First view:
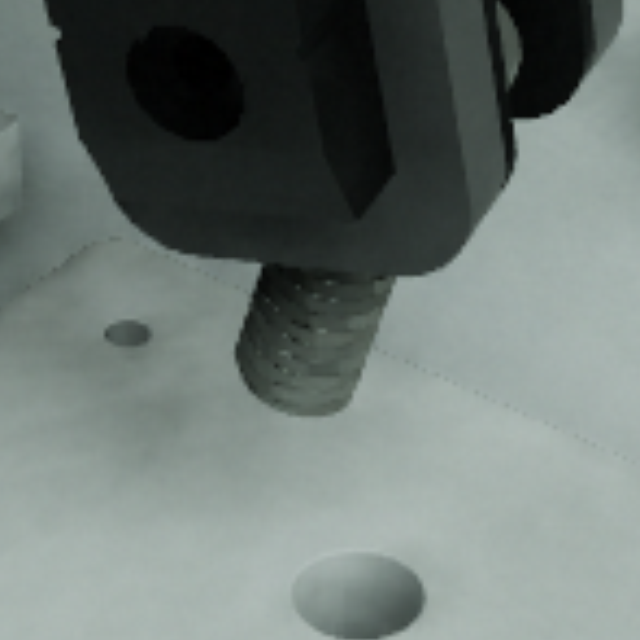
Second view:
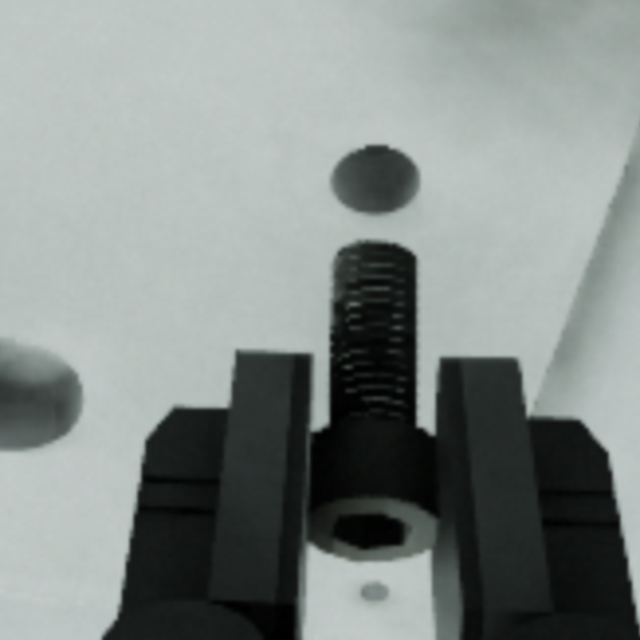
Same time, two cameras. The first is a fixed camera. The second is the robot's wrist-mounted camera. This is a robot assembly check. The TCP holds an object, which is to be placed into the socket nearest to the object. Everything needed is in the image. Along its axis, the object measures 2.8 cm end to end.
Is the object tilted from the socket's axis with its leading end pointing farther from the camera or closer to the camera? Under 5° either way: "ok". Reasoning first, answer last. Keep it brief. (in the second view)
If it were straight, the object would be seen about 42° from end-on
It's seen about 57° from end-on
Its tail end leans 57 - 42 = 15° farther from the camera, so its leading end points closer to the camera
Answer: Closer

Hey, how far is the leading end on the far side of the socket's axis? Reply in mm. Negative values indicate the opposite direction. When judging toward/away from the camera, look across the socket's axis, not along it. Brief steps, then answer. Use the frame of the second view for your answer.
The second view: leading end at [374, 260], socket at [375, 181]
The first view: leading end at [294, 372], socket at [358, 593]
Let g be the gap along the axis, d the offset away from the second view's camera, and s the offset to the right in the second view
s ≈ -0.3 mm
In the second view it looks 7.2 mm out along the axis: 0.65 g + 0.76 d = 7.2
In the first view it looks 13.4 mm out along the axis: 0.75 g - 0.22 d + 0.63 s = 13.4
Solving: g = 16.7 mm, d = -4.8 mm
Answer: -4.8
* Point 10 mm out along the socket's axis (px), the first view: [364, 474]
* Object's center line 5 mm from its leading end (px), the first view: [314, 314]
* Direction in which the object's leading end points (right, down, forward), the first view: [-0.29, 0.69, 0.66]
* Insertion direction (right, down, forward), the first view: [-0.06, 0.79, 0.61]
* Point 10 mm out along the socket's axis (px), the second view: [377, 249]
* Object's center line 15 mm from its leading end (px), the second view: [373, 401]
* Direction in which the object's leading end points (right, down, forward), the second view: [0.06, -0.82, 0.57]
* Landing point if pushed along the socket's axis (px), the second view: [372, 143]
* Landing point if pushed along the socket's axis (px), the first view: [288, 576]
